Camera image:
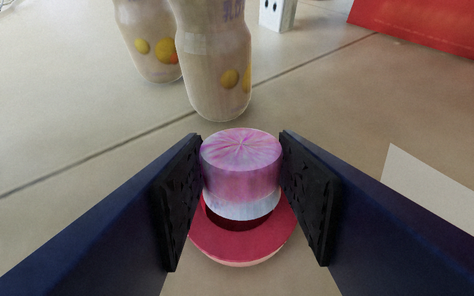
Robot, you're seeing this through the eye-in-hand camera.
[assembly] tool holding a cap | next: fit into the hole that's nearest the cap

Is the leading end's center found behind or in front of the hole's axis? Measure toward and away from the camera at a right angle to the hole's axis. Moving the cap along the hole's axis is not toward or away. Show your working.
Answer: Leading end at (241, 186), hole at (238, 190)
Gap along the axis ≈ 8.6 mm
Pushed straight in, it lands at (241, 194)
Its miss has a component of 3.4 px toward the viewer
Scale that way ≈ 1.72 px/mm
Offset = 3.4 / 1.72 = 2.0 mm
Answer: in front
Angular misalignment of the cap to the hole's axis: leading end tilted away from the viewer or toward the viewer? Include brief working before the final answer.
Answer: If it were straight, the cap would be seen about 26° from end-on
It's seen about 45° from end-on
Its top leans 45 - 26 = 19° away from the viewer, so its leading end points toward the viewer
Answer: toward
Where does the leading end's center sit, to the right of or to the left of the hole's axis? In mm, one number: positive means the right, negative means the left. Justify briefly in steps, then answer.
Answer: Leading end at (241, 186), hole at (238, 190)
Gap along the axis ≈ 8.6 mm
Pushed straight in, it lands at (241, 194)
Its miss has a component of 3.3 px to the right
Scale that way ≈ 1.84 px/mm
Offset = 3.3 / 1.84 = 1.8 mm
Answer: 1.8
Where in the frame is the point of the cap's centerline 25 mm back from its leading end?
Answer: (240, 144)
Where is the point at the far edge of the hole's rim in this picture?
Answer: (236, 159)
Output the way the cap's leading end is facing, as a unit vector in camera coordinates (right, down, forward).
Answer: [0.02, 0.84, 0.54]
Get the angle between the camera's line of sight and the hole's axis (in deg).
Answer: 25 degrees
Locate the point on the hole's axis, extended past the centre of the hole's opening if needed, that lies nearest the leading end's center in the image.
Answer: (237, 183)
